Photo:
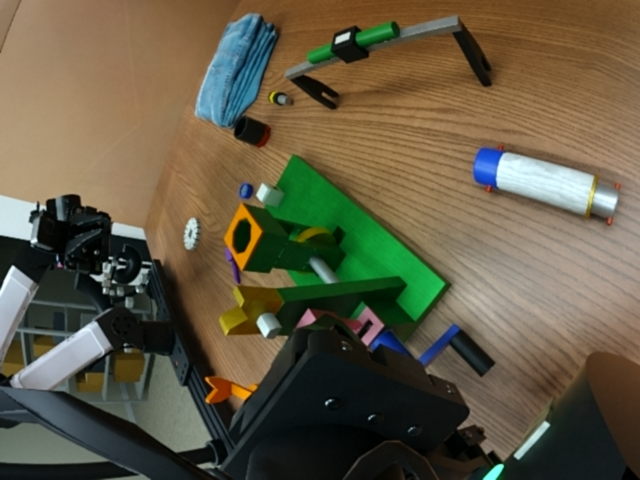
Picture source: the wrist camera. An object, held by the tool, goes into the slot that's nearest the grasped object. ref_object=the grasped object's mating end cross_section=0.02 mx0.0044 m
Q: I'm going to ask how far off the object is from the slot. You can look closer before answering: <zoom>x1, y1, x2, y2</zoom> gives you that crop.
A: <zoom>320, 260, 420, 360</zoom>
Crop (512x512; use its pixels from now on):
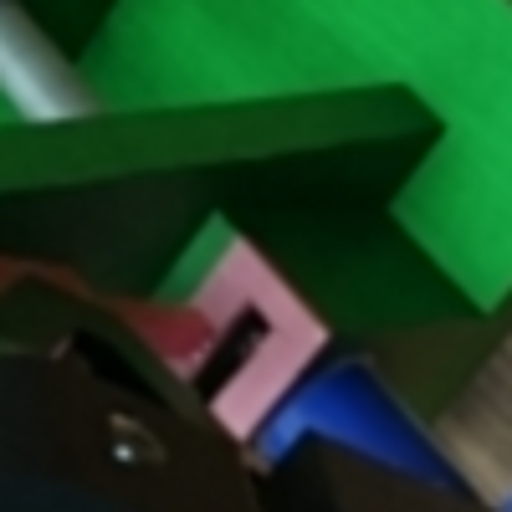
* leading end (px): (174, 371)
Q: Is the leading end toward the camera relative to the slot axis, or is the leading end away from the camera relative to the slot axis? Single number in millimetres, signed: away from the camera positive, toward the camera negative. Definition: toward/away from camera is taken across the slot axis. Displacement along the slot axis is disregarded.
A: -0.5
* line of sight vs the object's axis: 41.1°
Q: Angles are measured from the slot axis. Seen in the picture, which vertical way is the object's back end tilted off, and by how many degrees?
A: Up, 7.4°
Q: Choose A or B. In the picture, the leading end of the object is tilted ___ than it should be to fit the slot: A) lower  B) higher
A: A
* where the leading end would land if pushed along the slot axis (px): (222, 366)
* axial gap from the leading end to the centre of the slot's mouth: 10.9 mm
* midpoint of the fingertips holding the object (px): (16, 365)
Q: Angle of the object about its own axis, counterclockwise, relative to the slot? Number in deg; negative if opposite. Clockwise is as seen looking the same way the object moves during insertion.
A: 1.6
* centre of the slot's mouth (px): (218, 365)
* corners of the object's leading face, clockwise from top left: (207, 311), (222, 329), (142, 430), (128, 411)
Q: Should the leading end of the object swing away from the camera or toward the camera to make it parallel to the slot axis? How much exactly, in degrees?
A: away, 2.3°
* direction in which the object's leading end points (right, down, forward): [0.73, 0.26, 0.63]
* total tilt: 7.7°
